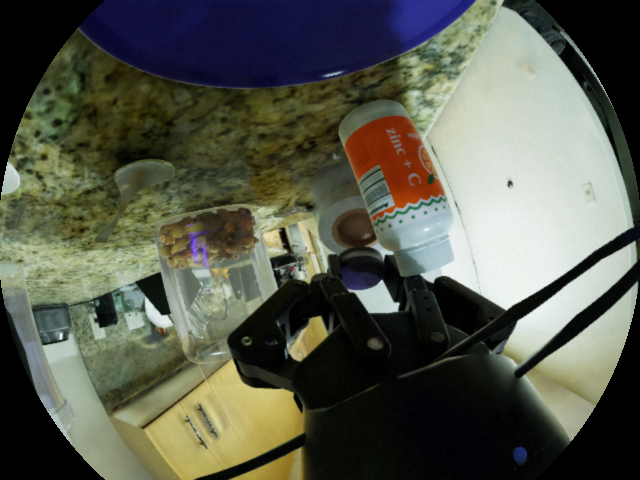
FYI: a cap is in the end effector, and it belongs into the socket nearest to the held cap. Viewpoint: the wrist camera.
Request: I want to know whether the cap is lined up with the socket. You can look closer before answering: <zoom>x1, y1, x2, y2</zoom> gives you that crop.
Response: <zoom>290, 200, 390, 300</zoom>
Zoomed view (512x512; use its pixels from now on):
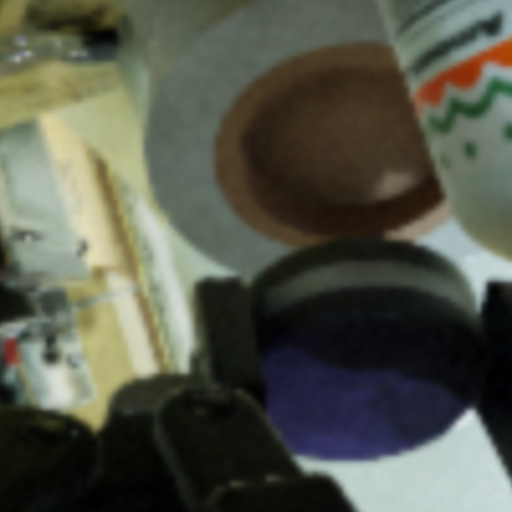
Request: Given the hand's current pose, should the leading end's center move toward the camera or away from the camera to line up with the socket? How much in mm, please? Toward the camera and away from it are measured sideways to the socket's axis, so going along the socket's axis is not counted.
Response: 5.9 mm toward
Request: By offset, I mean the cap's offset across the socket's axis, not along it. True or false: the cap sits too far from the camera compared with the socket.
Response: True
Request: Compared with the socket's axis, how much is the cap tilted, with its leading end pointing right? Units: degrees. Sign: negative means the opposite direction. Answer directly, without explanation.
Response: -0.5
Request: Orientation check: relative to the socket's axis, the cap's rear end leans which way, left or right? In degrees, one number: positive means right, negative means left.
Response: +0.5
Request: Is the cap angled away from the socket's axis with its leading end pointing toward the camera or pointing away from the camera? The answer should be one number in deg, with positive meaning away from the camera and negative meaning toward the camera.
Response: -0.7
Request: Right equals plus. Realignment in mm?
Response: 3.5 mm
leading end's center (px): (353, 321)
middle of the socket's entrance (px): (354, 157)
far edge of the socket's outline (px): (364, 237)
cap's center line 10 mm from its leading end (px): (359, 371)
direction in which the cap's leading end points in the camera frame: [0.02, -0.70, 0.71]
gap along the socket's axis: 31.7 mm
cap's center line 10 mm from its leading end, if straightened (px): (359, 371)
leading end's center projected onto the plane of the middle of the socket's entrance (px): (338, 184)
